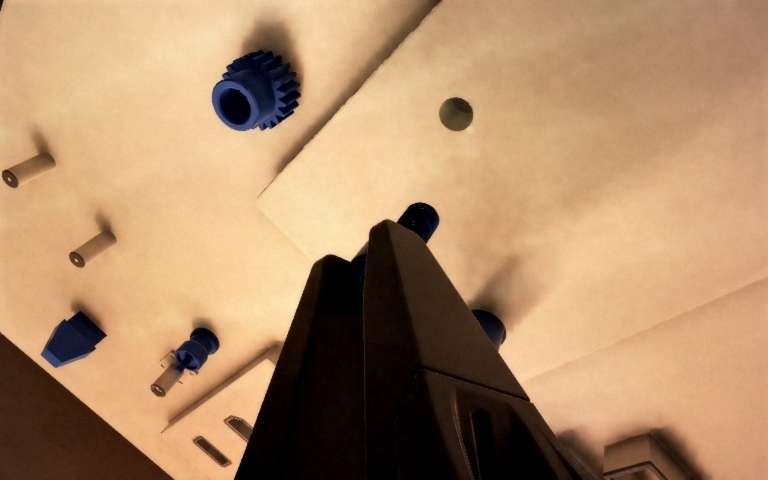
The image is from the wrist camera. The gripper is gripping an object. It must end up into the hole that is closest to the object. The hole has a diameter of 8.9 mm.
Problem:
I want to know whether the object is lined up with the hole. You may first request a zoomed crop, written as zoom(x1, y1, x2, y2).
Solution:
zoom(300, 90, 510, 300)
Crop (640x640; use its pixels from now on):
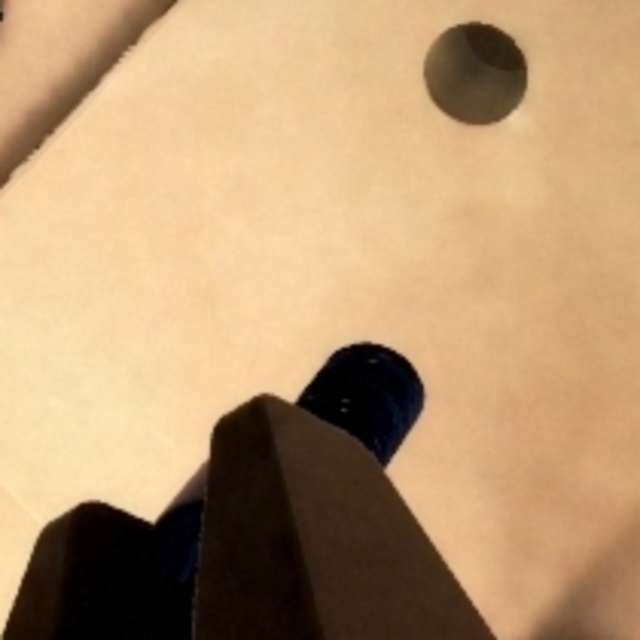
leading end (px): [374, 388]
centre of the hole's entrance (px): [475, 74]
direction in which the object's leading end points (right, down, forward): [0.38, -0.48, 0.79]
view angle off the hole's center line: 23 degrees
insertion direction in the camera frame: [0.34, -0.51, 0.79]
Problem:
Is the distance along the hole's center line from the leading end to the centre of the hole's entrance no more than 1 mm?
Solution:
no
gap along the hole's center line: 31 mm
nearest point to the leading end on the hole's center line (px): [371, 220]
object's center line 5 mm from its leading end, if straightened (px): [354, 420]
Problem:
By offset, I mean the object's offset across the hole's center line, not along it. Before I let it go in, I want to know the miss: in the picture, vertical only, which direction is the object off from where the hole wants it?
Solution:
Down
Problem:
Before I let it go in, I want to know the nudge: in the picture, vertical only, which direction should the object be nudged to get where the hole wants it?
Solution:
Up
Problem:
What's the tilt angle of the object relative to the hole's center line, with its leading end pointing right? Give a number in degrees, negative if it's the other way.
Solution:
3
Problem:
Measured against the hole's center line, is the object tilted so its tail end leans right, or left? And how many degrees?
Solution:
3 degrees left
